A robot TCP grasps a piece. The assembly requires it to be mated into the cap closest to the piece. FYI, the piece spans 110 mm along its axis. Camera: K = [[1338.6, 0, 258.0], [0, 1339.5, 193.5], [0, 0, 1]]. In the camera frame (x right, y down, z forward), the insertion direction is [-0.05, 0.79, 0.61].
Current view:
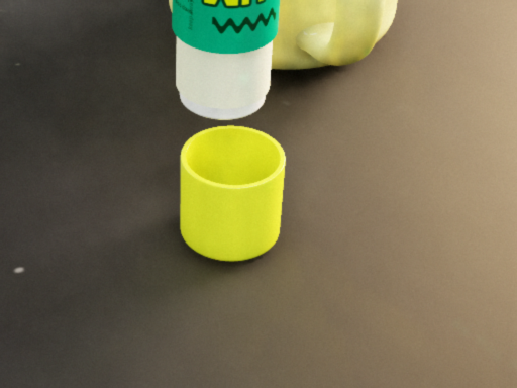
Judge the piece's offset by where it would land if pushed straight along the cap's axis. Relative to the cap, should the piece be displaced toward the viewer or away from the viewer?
Toward the viewer
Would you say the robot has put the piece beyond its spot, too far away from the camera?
Yes
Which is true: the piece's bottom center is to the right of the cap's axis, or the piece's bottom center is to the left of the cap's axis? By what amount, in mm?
4 mm left
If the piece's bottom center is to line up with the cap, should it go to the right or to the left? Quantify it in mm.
4 mm right
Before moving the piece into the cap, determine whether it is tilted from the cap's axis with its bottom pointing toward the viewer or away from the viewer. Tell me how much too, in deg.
1° toward
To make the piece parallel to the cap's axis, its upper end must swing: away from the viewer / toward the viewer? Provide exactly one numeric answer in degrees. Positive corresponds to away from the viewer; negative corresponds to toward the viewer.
-1
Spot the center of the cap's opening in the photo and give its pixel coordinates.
(233, 156)
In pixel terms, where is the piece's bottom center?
(222, 97)
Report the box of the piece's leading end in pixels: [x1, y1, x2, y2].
[179, 74, 264, 121]
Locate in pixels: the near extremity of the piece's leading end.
(221, 121)
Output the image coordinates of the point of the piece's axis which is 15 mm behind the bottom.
(224, 52)
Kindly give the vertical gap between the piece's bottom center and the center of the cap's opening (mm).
15
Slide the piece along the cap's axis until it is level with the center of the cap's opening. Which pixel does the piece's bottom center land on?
(220, 140)
